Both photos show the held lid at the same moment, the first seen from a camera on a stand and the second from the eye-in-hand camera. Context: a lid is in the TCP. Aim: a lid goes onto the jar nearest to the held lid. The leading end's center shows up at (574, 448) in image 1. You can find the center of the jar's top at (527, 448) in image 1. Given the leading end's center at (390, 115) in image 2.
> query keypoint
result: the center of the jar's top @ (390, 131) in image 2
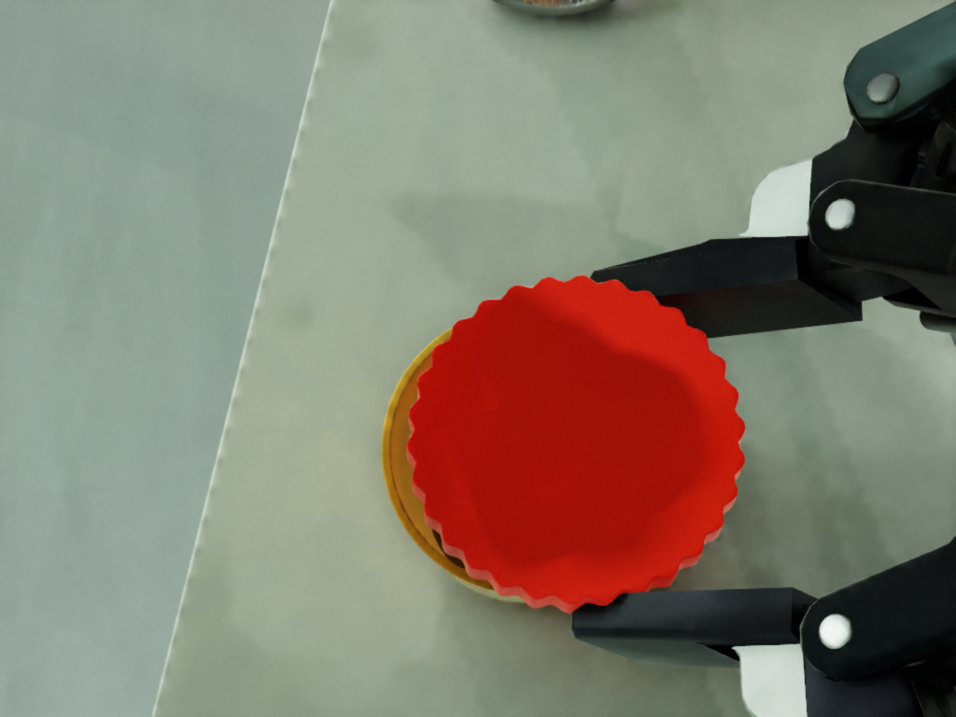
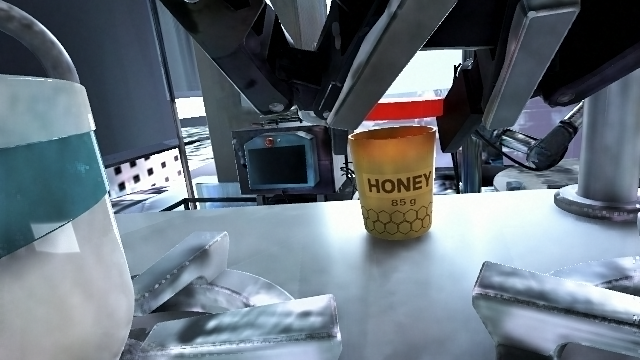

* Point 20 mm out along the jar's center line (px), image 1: (530, 423)
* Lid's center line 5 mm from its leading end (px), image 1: (575, 440)
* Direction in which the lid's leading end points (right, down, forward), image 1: [0.00, 0.28, 0.96]
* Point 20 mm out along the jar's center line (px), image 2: (388, 92)
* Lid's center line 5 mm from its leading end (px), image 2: (390, 105)
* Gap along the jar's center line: 8.8 mm
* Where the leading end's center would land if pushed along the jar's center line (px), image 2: (391, 133)
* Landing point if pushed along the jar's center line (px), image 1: (571, 458)

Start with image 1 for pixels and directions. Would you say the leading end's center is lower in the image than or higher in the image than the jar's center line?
Lower

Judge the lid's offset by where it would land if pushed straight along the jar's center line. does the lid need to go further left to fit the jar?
yes

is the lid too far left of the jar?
no

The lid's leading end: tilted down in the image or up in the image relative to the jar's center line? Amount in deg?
3° down

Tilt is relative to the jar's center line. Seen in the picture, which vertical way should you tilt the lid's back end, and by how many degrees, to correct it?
Down, 3°

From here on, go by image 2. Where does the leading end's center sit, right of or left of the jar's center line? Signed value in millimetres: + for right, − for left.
0.1
